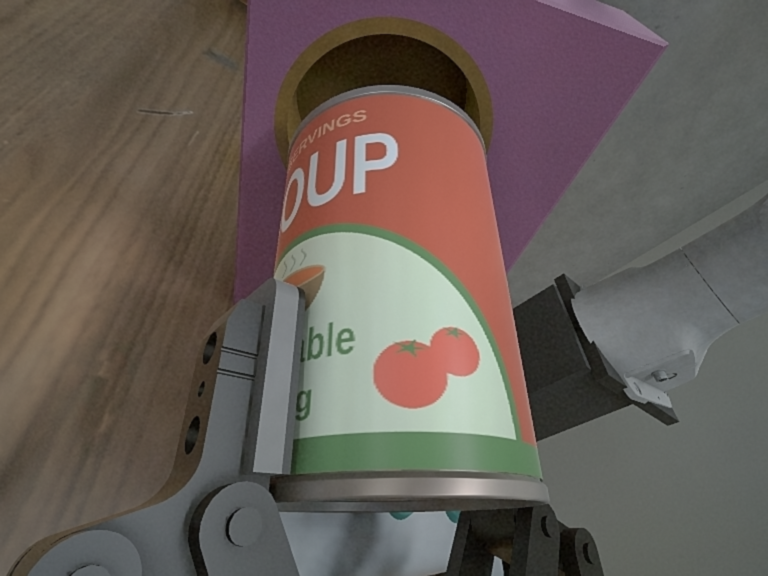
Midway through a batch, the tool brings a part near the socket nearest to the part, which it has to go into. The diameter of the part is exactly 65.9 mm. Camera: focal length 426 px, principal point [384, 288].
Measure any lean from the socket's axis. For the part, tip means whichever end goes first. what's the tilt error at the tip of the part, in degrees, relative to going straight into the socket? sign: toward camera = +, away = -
+13°
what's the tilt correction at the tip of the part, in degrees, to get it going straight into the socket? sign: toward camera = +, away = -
-13°
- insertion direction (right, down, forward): [-0.03, -0.73, 0.68]
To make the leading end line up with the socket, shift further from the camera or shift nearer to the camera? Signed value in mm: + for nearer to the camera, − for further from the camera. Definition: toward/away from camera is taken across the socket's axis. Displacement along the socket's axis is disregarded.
4.9
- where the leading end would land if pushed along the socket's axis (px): [385, 152]
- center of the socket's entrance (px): [384, 140]
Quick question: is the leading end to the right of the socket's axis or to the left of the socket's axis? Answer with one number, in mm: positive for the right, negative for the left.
0.2
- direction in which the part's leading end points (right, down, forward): [-0.01, -0.87, 0.49]
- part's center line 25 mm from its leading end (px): [388, 231]
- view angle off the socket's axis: 28 degrees
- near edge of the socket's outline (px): [377, 34]
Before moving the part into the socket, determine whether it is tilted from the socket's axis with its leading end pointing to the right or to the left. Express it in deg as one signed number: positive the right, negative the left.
2
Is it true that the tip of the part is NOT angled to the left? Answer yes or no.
yes
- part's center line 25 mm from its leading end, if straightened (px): [389, 218]
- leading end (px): [386, 172]
